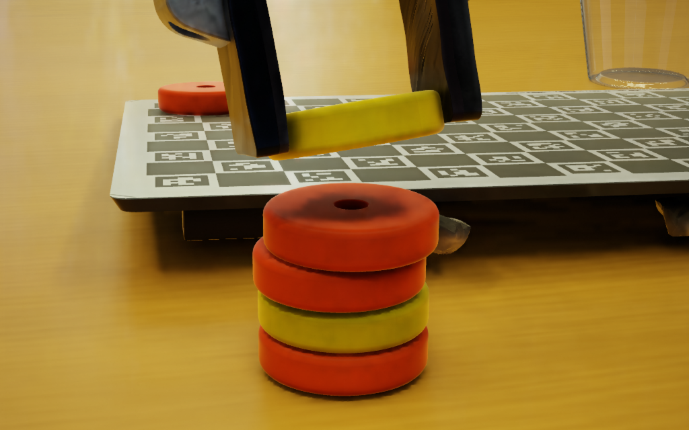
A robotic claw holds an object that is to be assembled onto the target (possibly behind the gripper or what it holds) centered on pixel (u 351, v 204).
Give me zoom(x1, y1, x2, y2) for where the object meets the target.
zoom(180, 0, 560, 380)
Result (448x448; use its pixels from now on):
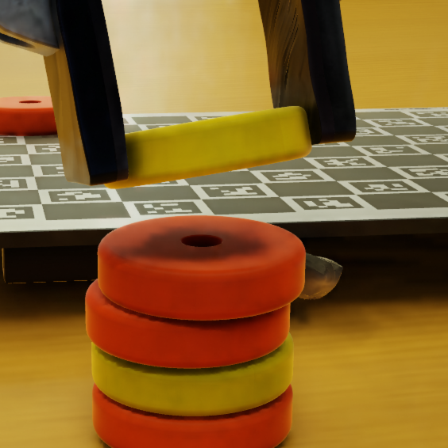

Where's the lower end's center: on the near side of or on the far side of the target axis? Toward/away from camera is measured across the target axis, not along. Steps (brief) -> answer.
Lower end at (208,172), target at (201,240)
Gap along the axis ≈ 13.0 mm
Pushed straight on, it lands at (207,242)
Its miss has a component of 1.7 px to the near side
Scale that way ≈ 1.58 px/mm
Offset = 1.7 / 1.58 = 1.1 mm
=> near side

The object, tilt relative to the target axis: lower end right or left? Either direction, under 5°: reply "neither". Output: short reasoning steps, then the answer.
Lower end at (208,172)
10 mm back along its center line: (199,117)
If it were straight, that would be at (209,118)
The difference has a component of 9.9 px left
At about 5.62 px/mm, that's 9.9 / 5.62 = 1.8 mm
Its rear end leans asin(1.8 / 10) = 10° that way, so its lower end points right
=> right

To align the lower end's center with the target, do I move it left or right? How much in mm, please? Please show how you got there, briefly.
Lower end at (208,172), target at (201,240)
Gap along the axis ≈ 13.0 mm
Pushed straight on, it lands at (207,242)
Its miss has a component of 6.1 px right
Scale that way ≈ 5.49 px/mm
Offset = 6.1 / 5.49 = 1.1 mm
=> 1.1 mm left

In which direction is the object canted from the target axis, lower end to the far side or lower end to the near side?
near side

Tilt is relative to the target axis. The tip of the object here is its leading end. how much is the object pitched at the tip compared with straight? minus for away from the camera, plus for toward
+13°
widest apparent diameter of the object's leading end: 212 px
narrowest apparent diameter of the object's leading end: 4 px
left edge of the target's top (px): (98,239)
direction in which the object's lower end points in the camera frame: [0.17, 0.98, 0.07]
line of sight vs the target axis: 73°
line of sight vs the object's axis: 89°
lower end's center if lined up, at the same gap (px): (202,171)
